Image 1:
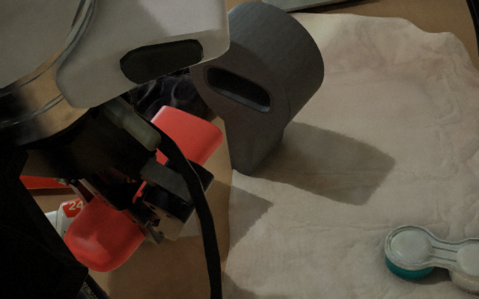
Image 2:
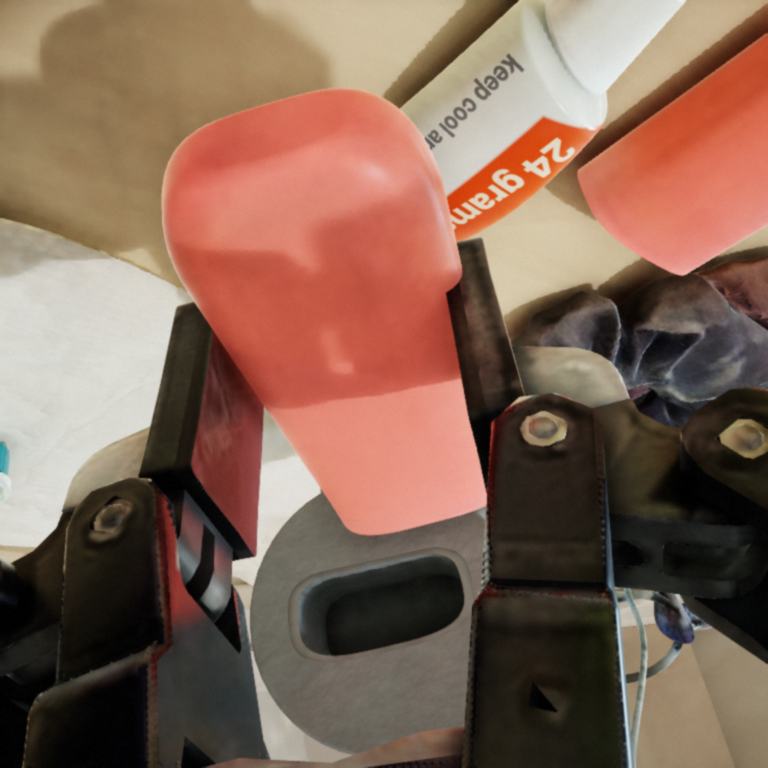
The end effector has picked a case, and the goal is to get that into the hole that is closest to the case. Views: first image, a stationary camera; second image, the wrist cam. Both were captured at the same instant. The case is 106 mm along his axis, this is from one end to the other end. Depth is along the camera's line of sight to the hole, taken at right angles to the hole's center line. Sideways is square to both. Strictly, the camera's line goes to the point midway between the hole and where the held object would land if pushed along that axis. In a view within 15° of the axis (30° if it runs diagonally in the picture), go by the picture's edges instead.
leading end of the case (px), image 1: (192, 123)
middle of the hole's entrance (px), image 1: (238, 88)
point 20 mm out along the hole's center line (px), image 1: (218, 109)
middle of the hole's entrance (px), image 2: (379, 604)
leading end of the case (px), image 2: (424, 486)
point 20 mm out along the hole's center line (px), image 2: (364, 591)
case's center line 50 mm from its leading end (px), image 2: (376, 381)
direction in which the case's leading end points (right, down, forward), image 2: [0.22, 0.49, 0.84]
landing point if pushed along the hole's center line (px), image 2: (433, 509)
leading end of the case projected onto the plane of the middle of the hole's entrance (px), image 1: (212, 102)

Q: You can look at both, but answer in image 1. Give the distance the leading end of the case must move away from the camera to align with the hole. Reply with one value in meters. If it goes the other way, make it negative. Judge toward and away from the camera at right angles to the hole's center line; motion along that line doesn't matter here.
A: -0.027

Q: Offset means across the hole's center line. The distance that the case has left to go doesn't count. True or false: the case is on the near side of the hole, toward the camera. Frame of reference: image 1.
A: False

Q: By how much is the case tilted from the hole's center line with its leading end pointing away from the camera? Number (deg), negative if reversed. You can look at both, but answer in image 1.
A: -4

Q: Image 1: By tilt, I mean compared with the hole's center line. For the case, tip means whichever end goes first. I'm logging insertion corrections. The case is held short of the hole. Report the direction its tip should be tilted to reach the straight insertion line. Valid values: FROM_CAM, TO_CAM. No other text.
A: FROM_CAM

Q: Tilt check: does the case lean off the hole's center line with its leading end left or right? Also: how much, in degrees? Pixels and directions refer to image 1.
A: left, 4 degrees

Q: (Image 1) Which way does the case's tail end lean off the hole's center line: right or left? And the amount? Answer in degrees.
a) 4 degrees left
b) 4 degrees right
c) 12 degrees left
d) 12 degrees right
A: b

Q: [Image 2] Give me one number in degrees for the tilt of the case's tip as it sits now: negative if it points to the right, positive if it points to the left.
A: -2°

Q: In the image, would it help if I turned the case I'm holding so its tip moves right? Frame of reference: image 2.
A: No
